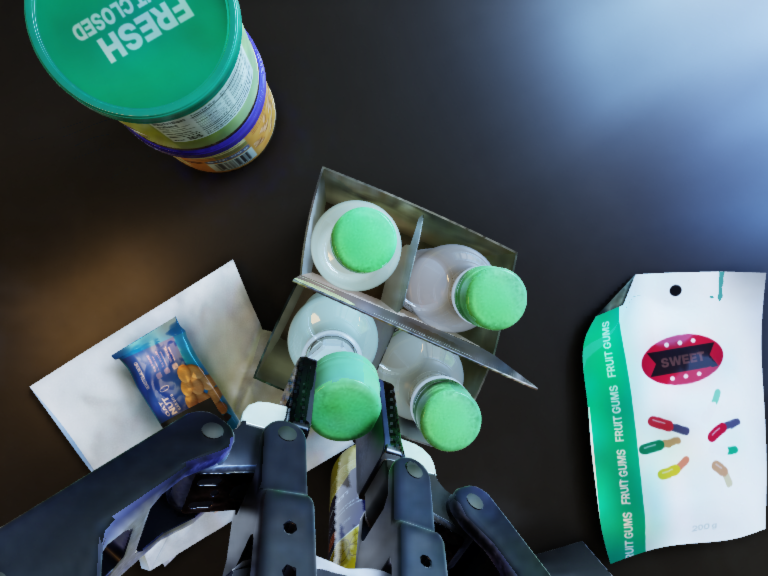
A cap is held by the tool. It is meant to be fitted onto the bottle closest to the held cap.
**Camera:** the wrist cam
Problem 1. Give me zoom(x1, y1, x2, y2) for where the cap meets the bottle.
zoom(280, 320, 400, 440)
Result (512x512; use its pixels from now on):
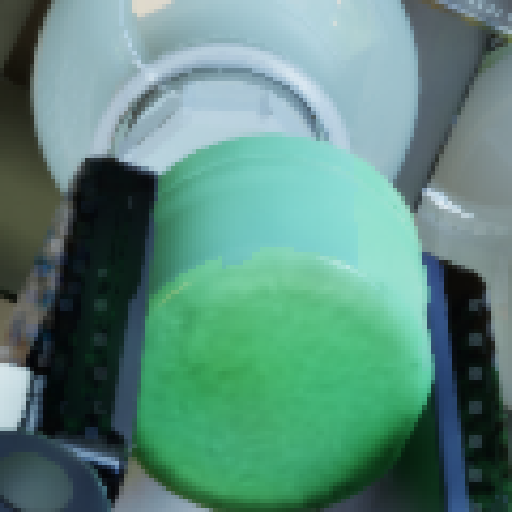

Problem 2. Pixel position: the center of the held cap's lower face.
(268, 267)

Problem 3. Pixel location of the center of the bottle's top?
(217, 217)

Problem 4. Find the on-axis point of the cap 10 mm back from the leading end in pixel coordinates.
(270, 336)

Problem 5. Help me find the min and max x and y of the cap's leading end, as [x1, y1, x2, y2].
[115, 132, 419, 394]

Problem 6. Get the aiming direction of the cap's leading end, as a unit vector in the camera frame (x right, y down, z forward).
[-0.10, -0.35, 0.93]

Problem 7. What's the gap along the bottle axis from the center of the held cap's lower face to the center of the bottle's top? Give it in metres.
Unclear when looking along the axis: roughly 0.0060 to 0.0250 m. A look from the side would help.

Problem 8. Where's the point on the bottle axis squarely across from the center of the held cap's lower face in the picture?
(214, 251)

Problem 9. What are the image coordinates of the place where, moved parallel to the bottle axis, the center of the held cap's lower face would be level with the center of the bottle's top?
(267, 232)

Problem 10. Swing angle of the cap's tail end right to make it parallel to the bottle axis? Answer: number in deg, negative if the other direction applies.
-0.3

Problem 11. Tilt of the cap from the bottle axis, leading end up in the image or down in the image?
Up

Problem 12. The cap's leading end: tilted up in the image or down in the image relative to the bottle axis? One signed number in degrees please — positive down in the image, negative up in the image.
-17.5

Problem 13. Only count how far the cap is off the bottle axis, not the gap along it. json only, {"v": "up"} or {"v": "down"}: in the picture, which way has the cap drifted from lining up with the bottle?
{"v": "down"}

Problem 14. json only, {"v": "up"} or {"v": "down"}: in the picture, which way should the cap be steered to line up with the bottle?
{"v": "up"}

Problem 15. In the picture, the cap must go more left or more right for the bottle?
More left

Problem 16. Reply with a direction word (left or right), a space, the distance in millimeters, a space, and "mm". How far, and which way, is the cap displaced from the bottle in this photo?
right 4.5 mm
